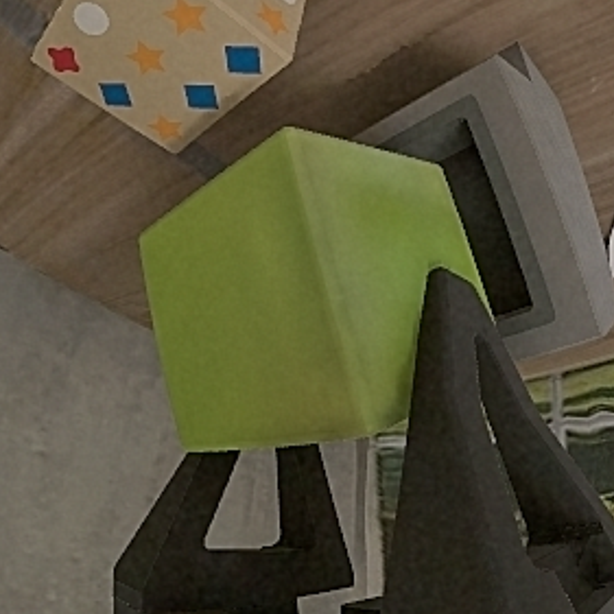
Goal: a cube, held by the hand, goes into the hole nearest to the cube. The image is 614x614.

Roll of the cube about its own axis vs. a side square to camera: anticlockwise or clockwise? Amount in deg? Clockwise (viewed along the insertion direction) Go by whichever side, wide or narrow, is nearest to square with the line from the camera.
10° anticlockwise
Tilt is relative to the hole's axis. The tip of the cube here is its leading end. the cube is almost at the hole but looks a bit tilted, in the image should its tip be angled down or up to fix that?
its tip should be angled up.
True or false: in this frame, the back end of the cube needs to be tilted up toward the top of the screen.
False
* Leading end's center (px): [387, 294]
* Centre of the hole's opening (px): [410, 246]
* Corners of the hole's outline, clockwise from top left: [313, 195], [464, 114], [534, 309], [360, 360]
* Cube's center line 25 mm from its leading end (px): [328, 303]
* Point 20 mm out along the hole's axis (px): [371, 249]
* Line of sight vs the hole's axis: 31°
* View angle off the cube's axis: 34°
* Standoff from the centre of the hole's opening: 11.6 mm
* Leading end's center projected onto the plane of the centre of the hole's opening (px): [409, 290]
